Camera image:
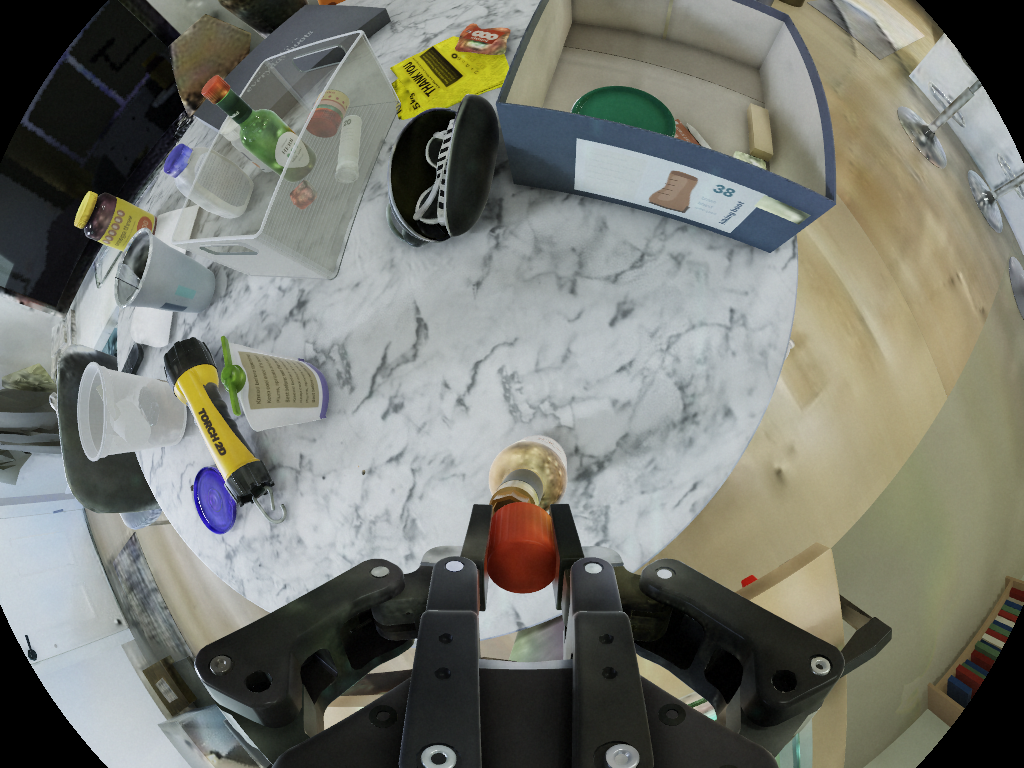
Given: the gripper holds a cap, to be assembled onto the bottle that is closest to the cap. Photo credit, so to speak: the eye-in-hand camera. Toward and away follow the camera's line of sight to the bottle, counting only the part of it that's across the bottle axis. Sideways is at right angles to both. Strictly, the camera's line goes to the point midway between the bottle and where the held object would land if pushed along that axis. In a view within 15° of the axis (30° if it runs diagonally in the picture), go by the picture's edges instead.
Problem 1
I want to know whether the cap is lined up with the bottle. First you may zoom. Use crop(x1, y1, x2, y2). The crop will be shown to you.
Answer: crop(440, 460, 600, 620)
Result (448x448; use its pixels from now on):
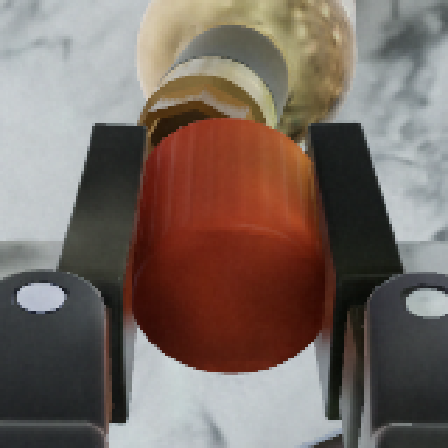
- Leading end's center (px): [229, 195]
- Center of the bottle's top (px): [192, 163]
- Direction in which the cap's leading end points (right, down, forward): [0.03, -0.17, 0.98]
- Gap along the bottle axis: 16.2 mm
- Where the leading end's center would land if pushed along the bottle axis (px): [241, 161]
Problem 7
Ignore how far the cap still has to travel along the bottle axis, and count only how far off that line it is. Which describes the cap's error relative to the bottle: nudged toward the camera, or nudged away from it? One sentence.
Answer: It's nudged toward the camera.
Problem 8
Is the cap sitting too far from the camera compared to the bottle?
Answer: No
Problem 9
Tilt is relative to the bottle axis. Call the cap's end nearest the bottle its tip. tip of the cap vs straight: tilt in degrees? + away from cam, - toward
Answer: -11°
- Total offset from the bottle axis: 7.1 mm
